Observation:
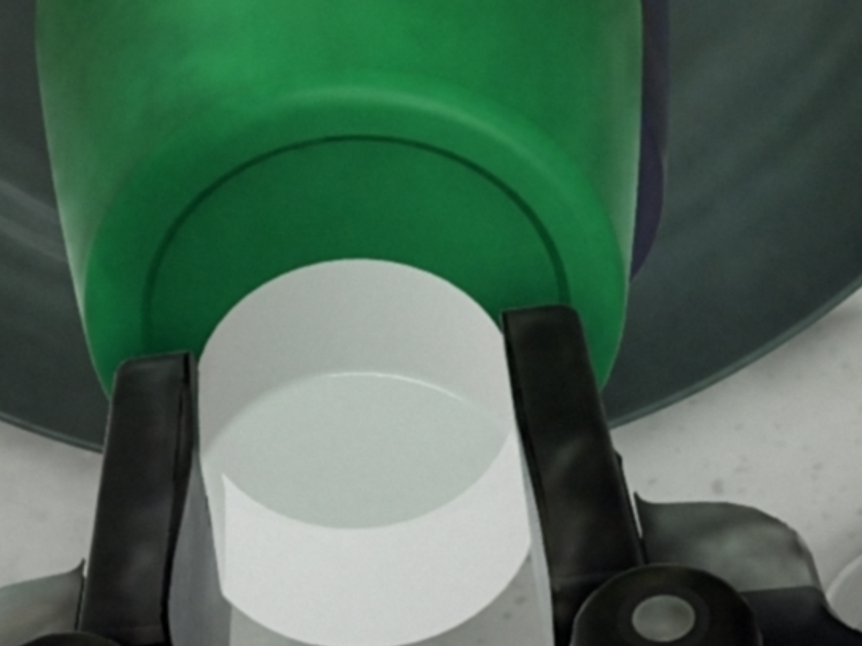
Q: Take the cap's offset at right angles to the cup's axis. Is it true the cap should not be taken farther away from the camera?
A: Yes
